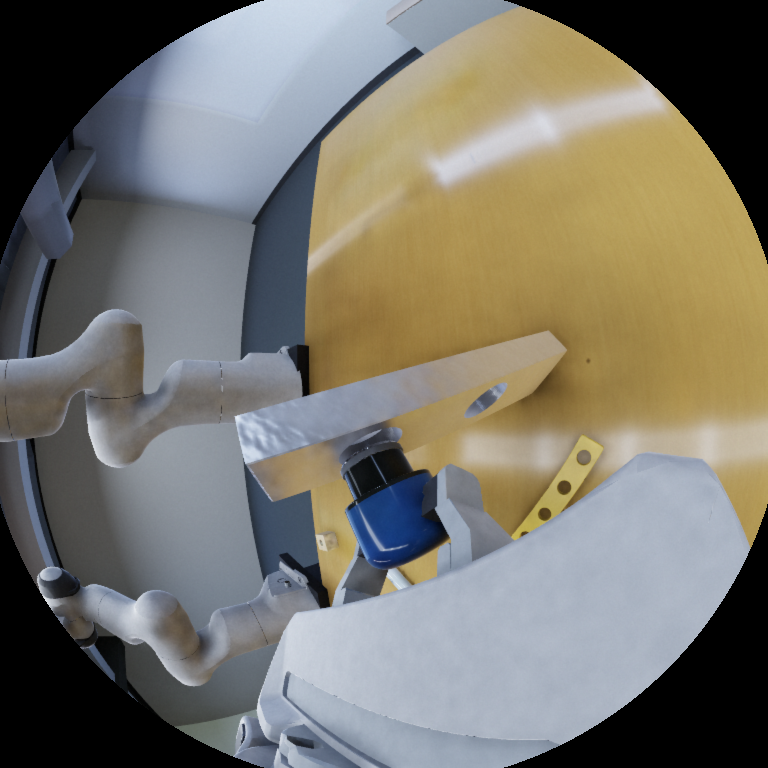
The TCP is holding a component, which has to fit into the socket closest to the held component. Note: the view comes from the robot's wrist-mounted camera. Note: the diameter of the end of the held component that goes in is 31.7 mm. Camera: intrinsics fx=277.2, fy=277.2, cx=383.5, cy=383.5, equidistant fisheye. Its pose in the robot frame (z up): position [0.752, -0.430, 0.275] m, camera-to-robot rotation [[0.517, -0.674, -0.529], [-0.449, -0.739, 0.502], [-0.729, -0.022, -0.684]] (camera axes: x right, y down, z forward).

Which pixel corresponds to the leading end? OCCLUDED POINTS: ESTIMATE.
(369, 457)
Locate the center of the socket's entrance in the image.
(371, 447)
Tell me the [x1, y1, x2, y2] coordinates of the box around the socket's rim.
[338, 427, 402, 465]
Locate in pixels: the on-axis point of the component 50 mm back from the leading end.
(419, 551)
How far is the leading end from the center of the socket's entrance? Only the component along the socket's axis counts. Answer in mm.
2 mm
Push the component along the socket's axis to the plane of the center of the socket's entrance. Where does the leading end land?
(367, 453)
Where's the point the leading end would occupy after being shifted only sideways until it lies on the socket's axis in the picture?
(373, 451)
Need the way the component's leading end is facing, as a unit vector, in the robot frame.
[-0.01, 1.00, -0.02]
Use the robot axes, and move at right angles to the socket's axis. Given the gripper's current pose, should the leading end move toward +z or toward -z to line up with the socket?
+z
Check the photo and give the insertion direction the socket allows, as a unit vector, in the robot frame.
[0.00, 1.00, 0.00]
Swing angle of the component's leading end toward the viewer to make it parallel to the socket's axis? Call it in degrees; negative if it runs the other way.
1
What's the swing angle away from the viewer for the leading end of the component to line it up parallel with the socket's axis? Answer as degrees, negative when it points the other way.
-1
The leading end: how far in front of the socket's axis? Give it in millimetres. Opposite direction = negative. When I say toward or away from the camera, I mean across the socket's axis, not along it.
-5
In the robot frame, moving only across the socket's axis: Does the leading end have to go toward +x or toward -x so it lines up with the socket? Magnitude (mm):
+x, 5 mm
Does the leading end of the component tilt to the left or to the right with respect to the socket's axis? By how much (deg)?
right, 1°
